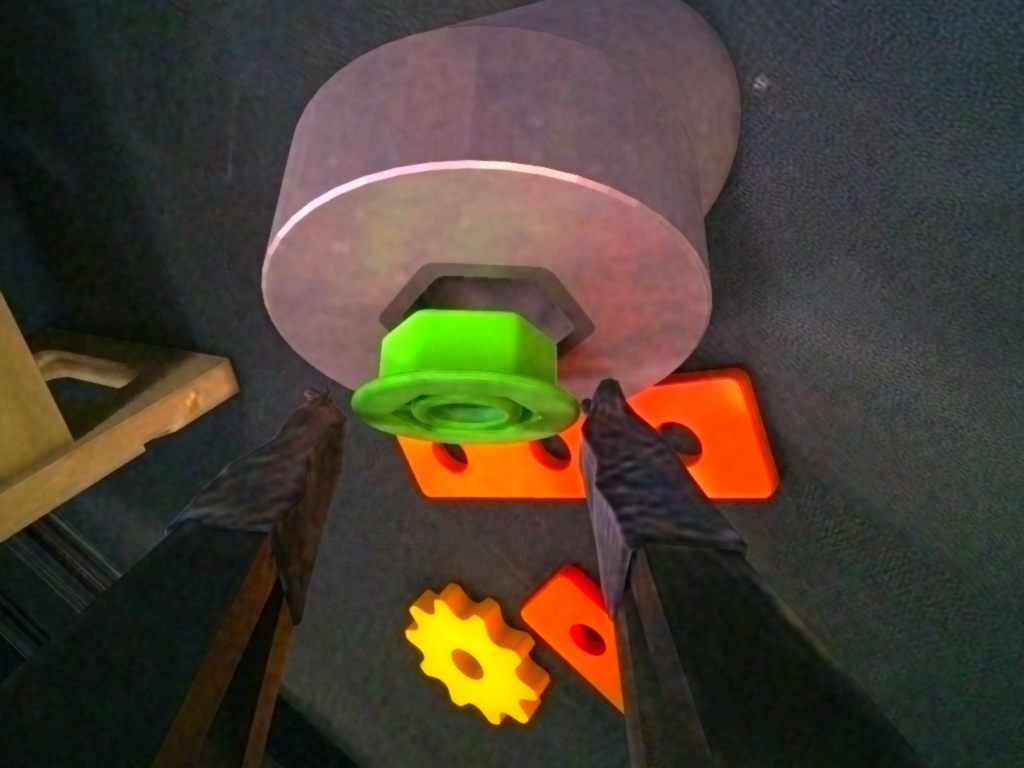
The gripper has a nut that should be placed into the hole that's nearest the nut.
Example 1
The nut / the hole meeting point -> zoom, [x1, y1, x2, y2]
[290, 170, 660, 540]
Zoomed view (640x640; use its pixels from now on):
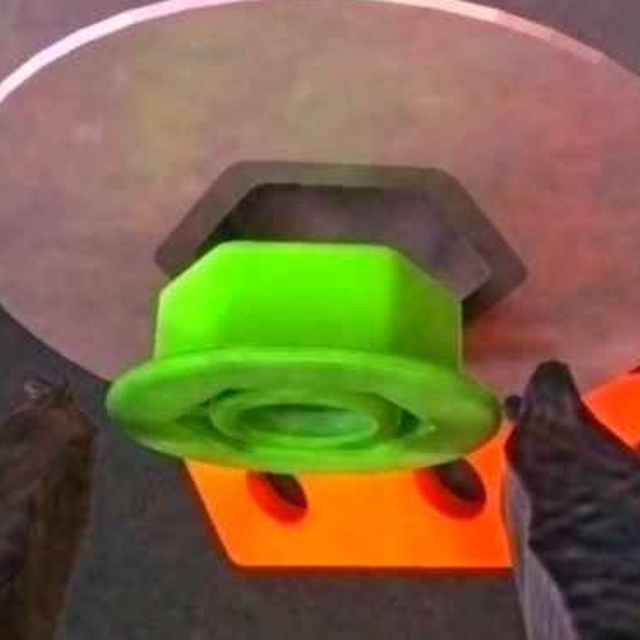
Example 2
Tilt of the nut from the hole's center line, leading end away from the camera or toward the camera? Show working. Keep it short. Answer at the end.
If it were straight, the nut would be seen about 58° from end-on
It's seen about 68° from end-on
Its tail end leans 68 - 58 = 10° away from the camera, so its leading end points toward the camera
So: toward
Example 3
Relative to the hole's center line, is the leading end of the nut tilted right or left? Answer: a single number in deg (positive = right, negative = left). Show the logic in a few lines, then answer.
Leading end at (310, 295)
10 mm back along its center line: (306, 400)
If it were straight, that would be at (304, 392)
The difference has a component of 2.6 px right
At about 11.38 px/mm, that's 2.6 / 11.38 = 0.2 mm
Its tail end leans asin(0.2 / 10) = 1° that way, so its leading end points left
So: -1
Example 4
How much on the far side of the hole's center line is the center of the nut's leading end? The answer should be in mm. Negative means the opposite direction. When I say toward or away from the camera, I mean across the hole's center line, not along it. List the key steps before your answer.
Leading end at (310, 295), hole at (340, 267)
Gap along the axis ≈ 4.4 mm
Pushed straight in, it lands at (313, 255)
Its miss has a component of 10.4 px toward the camera
Scale that way ≈ 6.0 px/mm
Offset = 10.4 / 6.0 = 1.7 mm
So: -1.7
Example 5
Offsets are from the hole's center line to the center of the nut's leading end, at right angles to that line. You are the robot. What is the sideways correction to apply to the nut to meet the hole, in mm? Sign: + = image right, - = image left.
+2.6 mm
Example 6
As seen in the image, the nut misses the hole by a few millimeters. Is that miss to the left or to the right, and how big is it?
To the left, 2.6 mm
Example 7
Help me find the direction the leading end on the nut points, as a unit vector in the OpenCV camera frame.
[0.02, -0.95, 0.32]
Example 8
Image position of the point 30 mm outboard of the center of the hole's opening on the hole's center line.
(323, 568)
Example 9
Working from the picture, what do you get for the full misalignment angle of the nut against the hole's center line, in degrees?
11 degrees
